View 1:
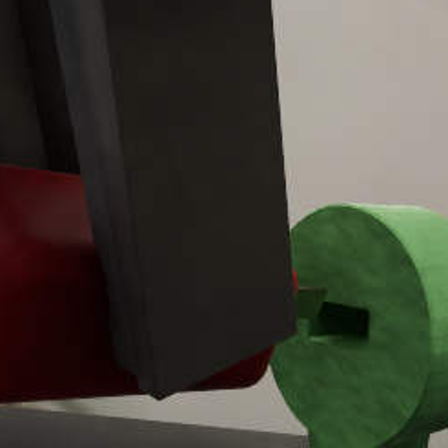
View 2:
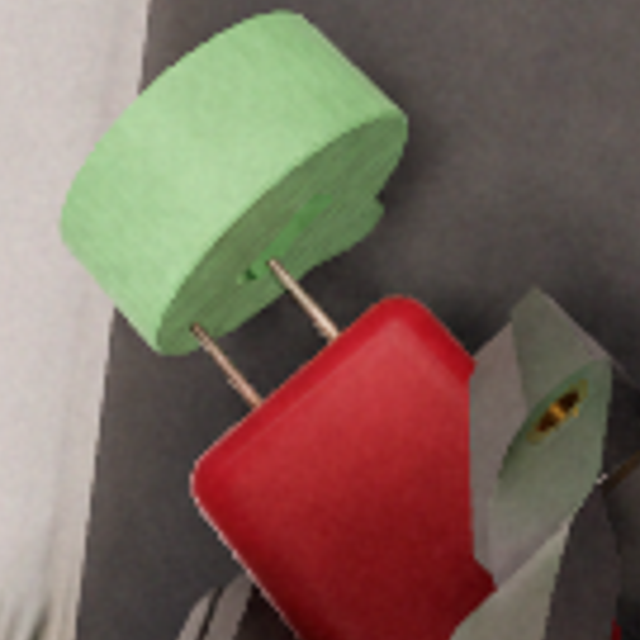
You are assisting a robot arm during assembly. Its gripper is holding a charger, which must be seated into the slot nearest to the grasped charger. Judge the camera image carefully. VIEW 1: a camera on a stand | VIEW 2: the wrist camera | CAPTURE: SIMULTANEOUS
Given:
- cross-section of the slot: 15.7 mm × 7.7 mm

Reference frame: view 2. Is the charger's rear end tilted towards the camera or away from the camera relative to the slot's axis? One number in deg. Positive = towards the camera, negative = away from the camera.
4
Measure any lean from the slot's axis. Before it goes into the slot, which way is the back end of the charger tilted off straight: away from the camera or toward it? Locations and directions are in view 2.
The back end is tilted 4° toward the camera.
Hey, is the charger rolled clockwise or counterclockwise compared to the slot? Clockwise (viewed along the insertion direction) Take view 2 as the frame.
Clockwise
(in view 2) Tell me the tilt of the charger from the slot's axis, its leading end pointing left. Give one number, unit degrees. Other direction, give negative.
-2
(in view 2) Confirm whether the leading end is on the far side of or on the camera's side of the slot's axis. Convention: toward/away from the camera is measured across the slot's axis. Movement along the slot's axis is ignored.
Camera's side
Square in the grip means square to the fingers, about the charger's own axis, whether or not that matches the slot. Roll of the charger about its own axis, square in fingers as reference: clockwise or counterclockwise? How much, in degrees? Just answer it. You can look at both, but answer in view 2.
17° clockwise
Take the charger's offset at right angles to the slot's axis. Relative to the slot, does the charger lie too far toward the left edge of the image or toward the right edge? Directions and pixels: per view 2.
It lies too far toward the left edge.
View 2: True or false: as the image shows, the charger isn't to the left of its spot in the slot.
False
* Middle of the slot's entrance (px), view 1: (337, 324)
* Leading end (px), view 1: (301, 285)
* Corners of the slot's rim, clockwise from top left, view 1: (309, 298), (369, 309), (368, 353), (307, 339)
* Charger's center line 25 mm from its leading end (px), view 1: (191, 282)
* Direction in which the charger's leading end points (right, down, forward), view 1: [0.73, 0.14, 0.67]
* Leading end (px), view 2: (234, 296)
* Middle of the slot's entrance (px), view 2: (285, 238)
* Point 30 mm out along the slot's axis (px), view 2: (447, 410)
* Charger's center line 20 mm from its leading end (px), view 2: (336, 415)
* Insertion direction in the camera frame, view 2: [-0.65, -0.69, 0.32]
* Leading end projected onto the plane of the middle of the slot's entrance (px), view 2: (225, 286)
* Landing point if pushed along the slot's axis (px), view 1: (308, 285)
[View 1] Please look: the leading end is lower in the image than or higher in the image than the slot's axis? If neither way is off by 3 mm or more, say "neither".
Higher
